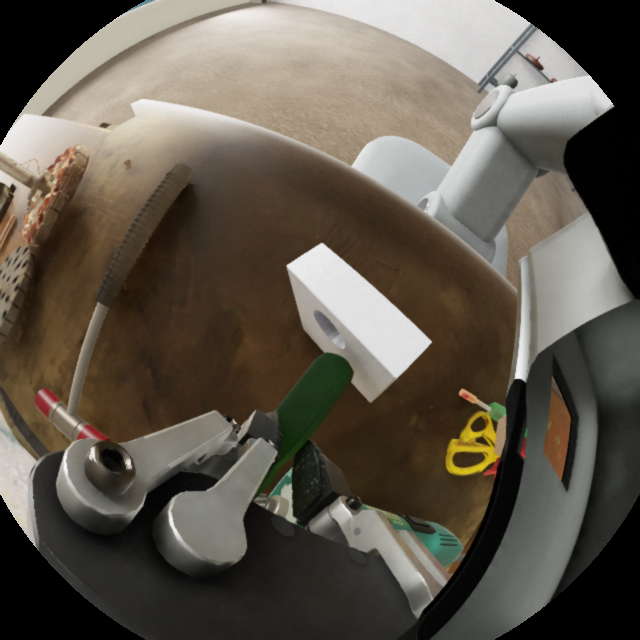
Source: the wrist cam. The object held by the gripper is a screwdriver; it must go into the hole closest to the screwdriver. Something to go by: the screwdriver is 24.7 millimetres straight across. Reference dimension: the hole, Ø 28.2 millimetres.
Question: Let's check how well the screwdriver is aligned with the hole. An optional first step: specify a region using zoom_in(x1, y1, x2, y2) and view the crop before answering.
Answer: zoom_in(180, 290, 390, 500)
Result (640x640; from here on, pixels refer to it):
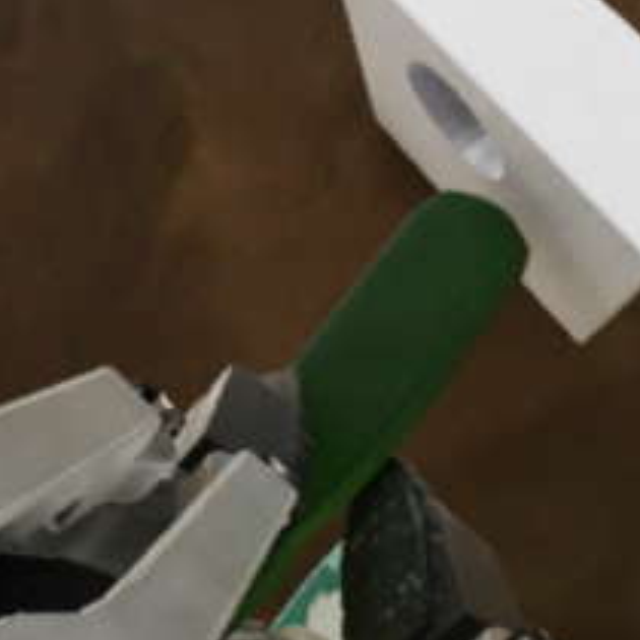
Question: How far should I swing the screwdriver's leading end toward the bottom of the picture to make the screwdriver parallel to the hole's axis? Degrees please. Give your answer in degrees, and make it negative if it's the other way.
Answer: +11
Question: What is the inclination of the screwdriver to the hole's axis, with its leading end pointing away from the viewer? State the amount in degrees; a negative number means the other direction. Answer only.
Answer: +11
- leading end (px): (492, 216)
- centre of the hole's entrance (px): (453, 120)
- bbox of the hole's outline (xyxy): [406, 59, 503, 178]
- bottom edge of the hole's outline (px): (500, 178)
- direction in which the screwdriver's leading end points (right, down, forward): [0.60, -0.67, 0.44]
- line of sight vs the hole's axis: 76 deg
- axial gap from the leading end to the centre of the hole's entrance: 5.5 mm
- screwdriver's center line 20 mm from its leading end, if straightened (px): (411, 282)
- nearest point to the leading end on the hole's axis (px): (431, 137)
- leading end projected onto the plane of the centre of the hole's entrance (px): (514, 198)
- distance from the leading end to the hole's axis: 19.0 mm
